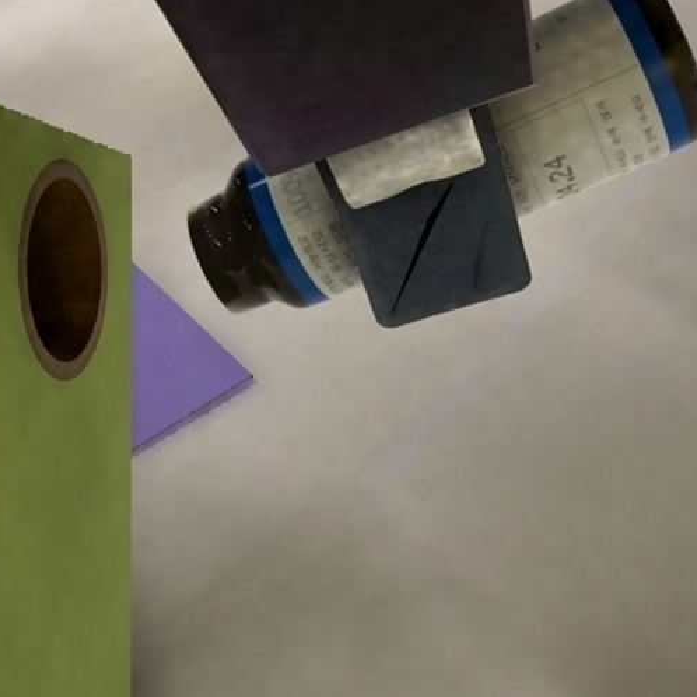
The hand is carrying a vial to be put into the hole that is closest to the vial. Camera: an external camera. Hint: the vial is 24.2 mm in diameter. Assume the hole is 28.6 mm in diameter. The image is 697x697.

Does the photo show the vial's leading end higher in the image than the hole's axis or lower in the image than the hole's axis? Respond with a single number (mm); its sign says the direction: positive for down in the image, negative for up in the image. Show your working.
Leading end at x=217, y=260, hole at x=67, y=270
Gap along the axis ≈ 23.9 mm
Pushed straight in, it lands at x=69, y=261
Its miss has a component of 8.4 px up in the image
Scale that way ≈ 6.43 px/mm
Offset = 8.4 / 6.43 = 1.3 mm
=> -1.3

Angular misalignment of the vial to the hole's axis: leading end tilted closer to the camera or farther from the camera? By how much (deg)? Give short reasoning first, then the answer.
If it were straight, the vial would be seen about 74° from end-on
It's seen about 73° from end-on
Its rear end leans 74 - 73 = 1° closer to the camera, so its leading end points farther from the camera
=> 1 deg farther

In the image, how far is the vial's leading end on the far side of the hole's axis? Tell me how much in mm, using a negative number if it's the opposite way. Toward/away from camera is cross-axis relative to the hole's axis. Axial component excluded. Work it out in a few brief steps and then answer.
Leading end at x=217, y=260, hole at x=67, y=270
Gap along the axis ≈ 23.9 mm
Pushed straight in, it lands at x=69, y=261
Its miss has a component of 2.9 px farther from the camera
Scale that way ≈ 2.58 px/mm
Offset = 2.9 / 2.58 = 1.1 mm
=> +1.1

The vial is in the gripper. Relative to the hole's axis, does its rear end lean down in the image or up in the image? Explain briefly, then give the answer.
Leading end at x=217, y=260
50 mm back along its center line: x=534, y=116
If it were straight, that would be at x=563, y=256
The difference has a component of 140.0 px up in the image
At about 7.26 px/mm, that's 140.0 / 7.26 = 19.3 mm
Its rear end leans asin(19.3 / 50) = 23° that way, so its leading end points down in the image
=> Up
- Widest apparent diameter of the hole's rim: 185 px
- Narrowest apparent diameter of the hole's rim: 75 px
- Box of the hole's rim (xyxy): [26, 177, 101, 362]
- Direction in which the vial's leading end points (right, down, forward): [-0.88, 0.38, 0.29]
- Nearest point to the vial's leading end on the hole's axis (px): x=215, y=268
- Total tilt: 23 deg
